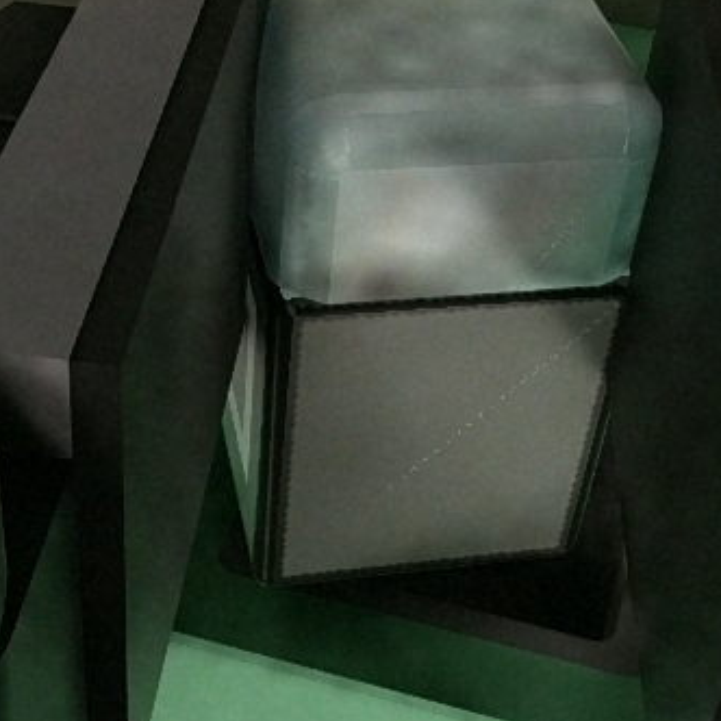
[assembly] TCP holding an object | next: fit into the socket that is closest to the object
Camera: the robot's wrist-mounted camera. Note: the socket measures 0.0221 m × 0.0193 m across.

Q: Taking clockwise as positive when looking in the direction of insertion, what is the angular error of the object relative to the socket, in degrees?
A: -28°
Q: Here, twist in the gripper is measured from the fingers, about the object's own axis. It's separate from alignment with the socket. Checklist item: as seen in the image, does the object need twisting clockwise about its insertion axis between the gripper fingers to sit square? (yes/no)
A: Yes
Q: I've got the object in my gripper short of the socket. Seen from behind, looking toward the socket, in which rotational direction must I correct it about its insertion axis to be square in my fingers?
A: Clockwise
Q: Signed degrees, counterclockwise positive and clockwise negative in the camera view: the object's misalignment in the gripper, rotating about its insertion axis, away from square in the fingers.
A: 16°
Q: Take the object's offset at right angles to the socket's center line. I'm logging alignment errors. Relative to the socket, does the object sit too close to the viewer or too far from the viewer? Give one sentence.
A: It sits too close to the viewer.
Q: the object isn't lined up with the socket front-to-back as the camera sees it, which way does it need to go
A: back, away from the camera
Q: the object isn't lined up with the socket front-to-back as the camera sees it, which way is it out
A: forward, toward the camera
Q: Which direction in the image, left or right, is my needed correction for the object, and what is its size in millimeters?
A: Right, 5 mm
